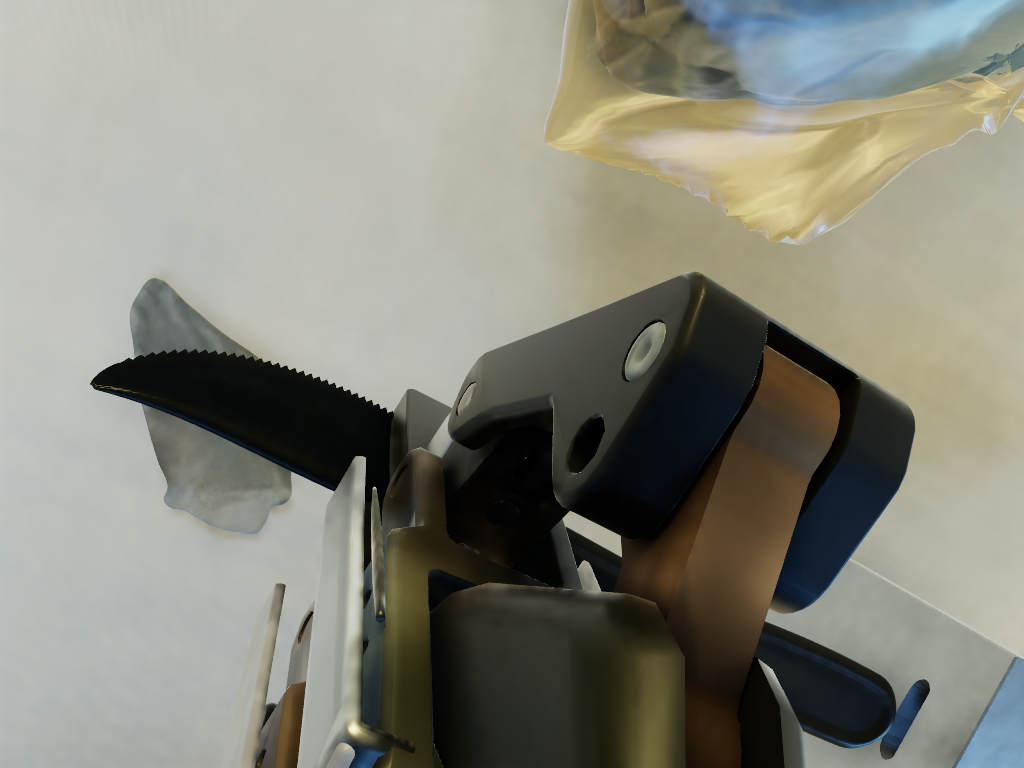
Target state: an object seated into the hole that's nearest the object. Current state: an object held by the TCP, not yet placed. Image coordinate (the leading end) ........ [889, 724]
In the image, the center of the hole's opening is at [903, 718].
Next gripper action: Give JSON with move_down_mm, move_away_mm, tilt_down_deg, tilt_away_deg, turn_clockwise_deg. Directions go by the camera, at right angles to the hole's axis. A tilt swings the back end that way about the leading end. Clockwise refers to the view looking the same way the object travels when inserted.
{"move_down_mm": -2.7, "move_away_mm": 4.9, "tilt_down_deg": 1, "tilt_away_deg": -1, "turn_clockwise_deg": 0}
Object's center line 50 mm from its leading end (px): [722, 642]
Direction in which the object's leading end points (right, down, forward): [0.85, 0.46, 0.25]
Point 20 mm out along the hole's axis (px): [842, 689]
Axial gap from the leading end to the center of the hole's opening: 8.3 mm
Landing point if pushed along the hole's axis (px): [914, 736]
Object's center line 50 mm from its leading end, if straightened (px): [723, 645]
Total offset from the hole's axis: 5.6 mm
